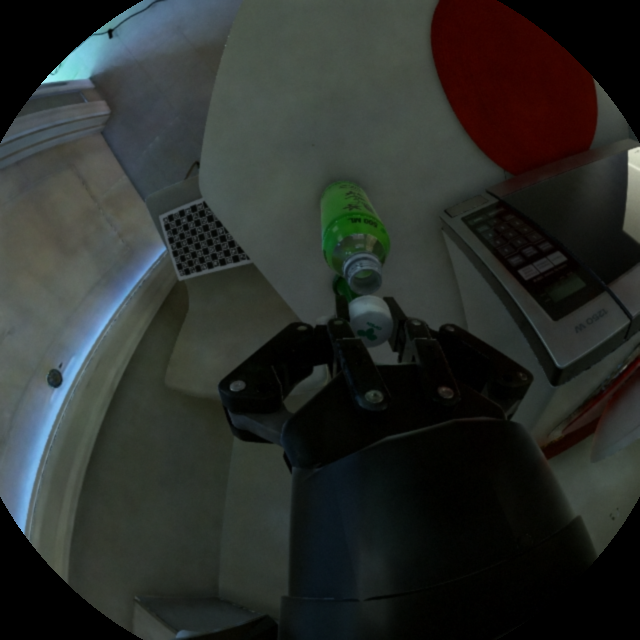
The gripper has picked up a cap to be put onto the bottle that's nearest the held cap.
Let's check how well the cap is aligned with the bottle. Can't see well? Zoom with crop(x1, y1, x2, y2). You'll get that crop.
crop(300, 240, 410, 350)
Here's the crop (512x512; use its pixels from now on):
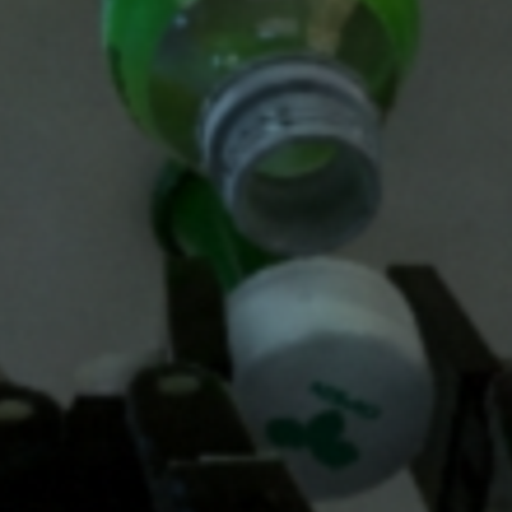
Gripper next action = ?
Tilt the cap's back end 6 deg away from the camera, pivoting on its leading end. Move the cap 4.5 mm right and 2.0 mm away from the camera. Then push it straight on.
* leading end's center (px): (309, 344)
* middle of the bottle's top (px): (307, 198)
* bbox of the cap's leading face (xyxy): [203, 253, 413, 425]
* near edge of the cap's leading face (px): (288, 256)
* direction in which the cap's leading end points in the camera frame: [0.01, -0.61, 0.79]
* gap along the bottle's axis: 35.7 mm
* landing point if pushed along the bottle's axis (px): (277, 194)
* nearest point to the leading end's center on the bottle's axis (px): (343, 347)
